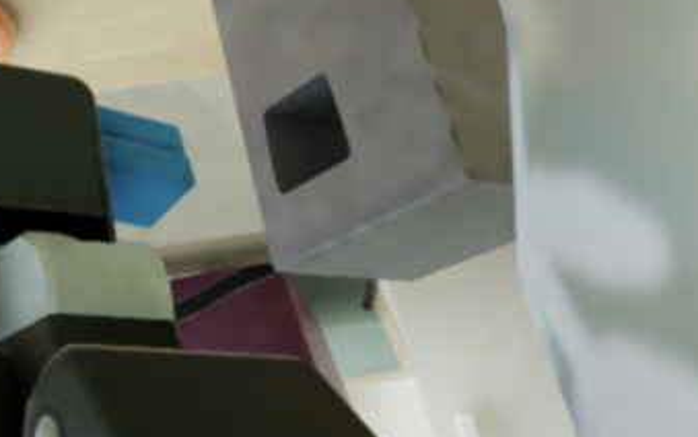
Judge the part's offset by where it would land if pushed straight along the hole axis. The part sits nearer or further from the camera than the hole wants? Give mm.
Nearer, 7.2 mm.
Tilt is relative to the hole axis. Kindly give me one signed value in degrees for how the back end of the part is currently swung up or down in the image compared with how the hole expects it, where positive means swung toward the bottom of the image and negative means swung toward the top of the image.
-5°
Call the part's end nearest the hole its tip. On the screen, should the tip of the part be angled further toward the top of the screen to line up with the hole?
Yes
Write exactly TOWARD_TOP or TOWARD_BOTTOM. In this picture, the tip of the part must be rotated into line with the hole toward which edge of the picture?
TOWARD_TOP
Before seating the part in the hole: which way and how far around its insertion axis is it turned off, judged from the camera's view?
counterclockwise 12°
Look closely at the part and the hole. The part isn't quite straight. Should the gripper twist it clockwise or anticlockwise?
clockwise
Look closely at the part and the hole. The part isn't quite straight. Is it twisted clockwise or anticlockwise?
anticlockwise
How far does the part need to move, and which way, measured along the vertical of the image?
9.7 mm toward the top
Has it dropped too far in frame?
Yes
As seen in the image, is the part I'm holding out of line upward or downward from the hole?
downward
